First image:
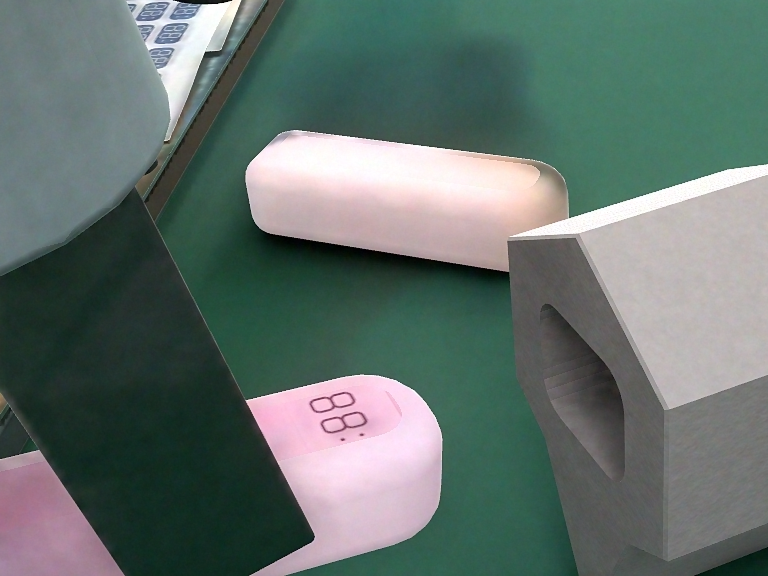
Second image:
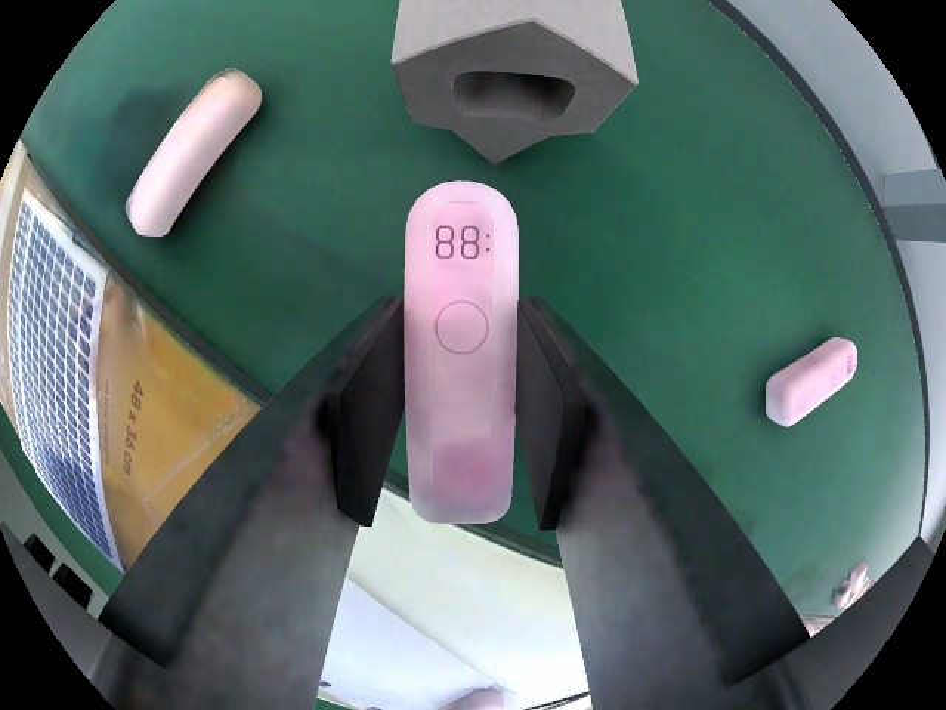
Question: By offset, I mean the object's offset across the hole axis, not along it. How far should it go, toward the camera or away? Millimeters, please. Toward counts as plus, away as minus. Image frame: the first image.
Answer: +17.4 mm
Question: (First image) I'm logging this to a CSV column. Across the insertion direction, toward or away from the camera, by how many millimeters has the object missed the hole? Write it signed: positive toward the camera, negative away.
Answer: -17.4
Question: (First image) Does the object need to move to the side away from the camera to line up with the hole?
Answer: No
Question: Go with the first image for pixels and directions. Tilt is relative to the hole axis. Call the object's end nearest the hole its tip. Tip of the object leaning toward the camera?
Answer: No
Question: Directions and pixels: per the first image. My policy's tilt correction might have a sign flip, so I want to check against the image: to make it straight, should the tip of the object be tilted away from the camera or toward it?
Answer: The tip should be tilted toward the camera.
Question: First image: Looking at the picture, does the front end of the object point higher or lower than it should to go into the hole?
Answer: lower
